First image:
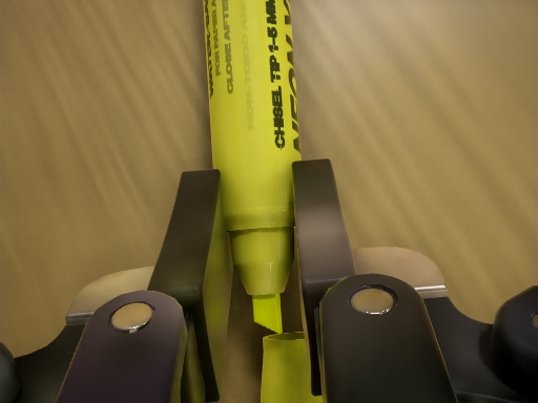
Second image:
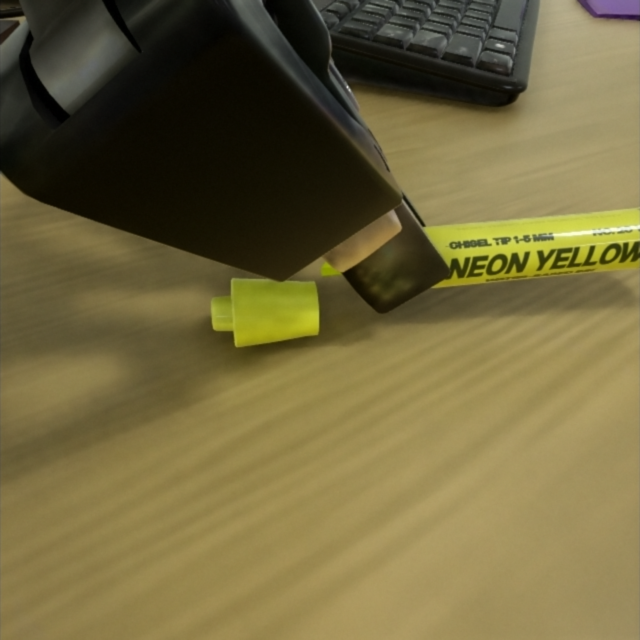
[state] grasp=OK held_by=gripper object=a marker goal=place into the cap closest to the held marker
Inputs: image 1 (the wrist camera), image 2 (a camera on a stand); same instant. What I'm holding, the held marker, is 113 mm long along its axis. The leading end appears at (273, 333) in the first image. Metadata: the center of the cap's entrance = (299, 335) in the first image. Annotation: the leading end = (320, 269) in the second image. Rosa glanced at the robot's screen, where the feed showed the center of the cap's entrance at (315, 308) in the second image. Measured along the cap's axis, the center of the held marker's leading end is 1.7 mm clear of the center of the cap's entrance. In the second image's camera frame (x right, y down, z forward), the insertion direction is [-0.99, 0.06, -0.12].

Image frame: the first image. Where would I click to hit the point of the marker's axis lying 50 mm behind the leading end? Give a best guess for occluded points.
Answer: (255, 72)

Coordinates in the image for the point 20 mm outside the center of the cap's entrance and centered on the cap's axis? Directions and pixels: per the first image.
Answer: (293, 237)

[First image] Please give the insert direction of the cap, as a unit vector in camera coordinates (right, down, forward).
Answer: [0.06, 0.99, -0.13]

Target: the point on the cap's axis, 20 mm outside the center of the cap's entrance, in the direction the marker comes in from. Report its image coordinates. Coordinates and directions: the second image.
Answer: (386, 304)

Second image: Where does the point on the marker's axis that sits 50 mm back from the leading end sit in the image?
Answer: (498, 252)

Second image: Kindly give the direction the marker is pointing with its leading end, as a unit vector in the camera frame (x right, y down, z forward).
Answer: [-0.99, 0.10, -0.10]

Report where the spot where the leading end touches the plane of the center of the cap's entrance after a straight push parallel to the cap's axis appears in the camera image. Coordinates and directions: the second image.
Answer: (314, 269)

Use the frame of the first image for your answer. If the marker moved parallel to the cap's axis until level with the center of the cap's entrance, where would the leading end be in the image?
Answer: (274, 342)

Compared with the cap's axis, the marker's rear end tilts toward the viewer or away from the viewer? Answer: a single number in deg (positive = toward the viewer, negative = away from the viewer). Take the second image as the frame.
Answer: 1.4

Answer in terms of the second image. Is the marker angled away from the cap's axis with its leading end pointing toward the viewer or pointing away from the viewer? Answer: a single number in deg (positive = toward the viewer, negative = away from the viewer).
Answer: -1.4

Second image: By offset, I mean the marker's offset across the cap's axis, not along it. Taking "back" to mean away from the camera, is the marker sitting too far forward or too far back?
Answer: too far forward

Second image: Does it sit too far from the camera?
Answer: No.

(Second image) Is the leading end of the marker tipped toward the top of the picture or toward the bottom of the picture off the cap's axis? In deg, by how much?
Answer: Down, 2.4°

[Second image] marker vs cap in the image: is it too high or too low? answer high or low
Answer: high

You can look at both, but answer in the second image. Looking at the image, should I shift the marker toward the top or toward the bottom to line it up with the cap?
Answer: Shift it toward the bottom of the image.
